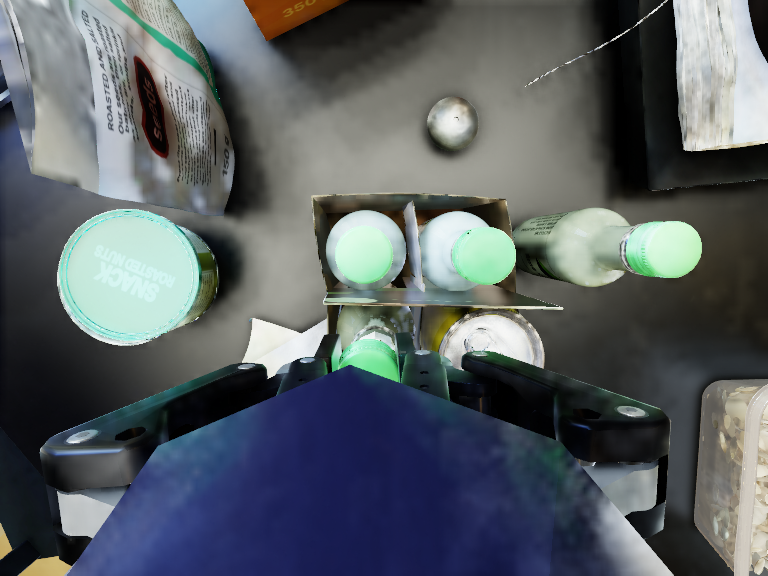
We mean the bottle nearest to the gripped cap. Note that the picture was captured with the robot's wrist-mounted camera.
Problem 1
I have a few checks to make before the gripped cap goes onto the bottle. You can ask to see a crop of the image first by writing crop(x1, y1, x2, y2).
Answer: crop(320, 330, 420, 430)
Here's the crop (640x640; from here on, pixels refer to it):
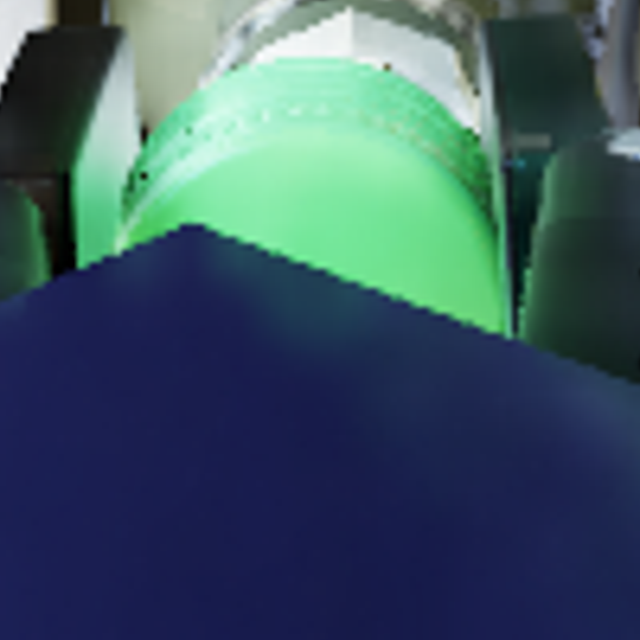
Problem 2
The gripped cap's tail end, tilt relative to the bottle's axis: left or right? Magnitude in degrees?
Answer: 0 deg
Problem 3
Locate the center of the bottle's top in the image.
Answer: (358, 193)
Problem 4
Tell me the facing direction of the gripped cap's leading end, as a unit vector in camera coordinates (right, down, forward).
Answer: [-0.03, -0.11, 0.99]
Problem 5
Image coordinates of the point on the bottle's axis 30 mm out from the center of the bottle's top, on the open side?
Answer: (358, 336)
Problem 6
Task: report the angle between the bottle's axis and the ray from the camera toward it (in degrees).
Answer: 16
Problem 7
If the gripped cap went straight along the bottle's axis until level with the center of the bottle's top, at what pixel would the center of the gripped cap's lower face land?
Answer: (315, 188)
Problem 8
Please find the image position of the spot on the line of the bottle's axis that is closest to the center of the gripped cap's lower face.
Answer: (358, 248)
